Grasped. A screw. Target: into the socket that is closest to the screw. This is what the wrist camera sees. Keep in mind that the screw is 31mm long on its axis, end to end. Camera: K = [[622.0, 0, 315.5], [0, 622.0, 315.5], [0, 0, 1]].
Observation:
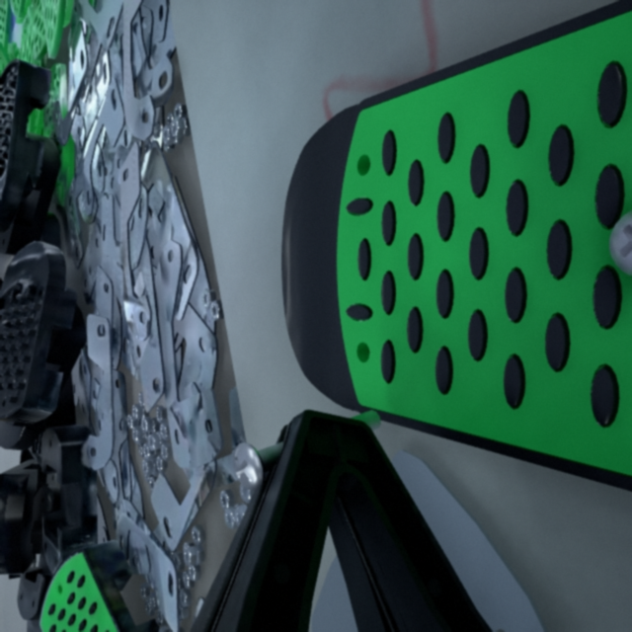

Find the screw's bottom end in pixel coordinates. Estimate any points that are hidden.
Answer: (373, 419)
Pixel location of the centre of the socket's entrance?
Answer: (363, 352)
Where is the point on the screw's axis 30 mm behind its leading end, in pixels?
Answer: (245, 467)
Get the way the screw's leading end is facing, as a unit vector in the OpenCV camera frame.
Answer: [0.75, -0.15, 0.64]
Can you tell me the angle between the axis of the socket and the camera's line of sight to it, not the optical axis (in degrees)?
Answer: 52°
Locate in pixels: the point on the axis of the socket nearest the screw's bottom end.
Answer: (346, 353)
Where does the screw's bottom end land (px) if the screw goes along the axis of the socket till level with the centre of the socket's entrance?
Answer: (391, 417)
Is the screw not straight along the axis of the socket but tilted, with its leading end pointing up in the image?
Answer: yes
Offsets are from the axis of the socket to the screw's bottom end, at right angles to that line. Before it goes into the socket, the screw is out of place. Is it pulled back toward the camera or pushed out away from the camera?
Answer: Pulled back
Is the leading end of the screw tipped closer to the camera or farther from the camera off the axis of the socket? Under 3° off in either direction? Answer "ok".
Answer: farther
